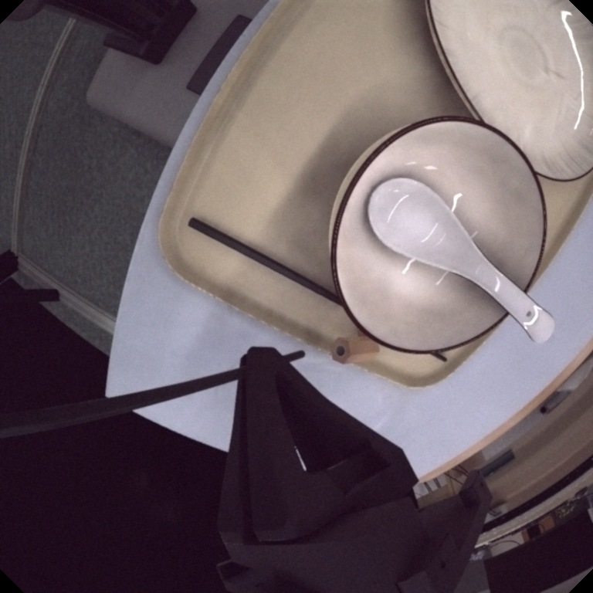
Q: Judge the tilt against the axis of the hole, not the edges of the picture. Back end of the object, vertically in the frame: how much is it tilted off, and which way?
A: 9°, down
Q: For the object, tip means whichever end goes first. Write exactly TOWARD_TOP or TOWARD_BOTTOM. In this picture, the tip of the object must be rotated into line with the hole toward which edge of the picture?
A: TOWARD_BOTTOM
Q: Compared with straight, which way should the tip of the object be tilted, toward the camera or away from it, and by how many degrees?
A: Toward the camera, 7°
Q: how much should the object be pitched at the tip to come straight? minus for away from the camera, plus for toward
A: +7°
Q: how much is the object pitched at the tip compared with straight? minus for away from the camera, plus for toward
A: -7°
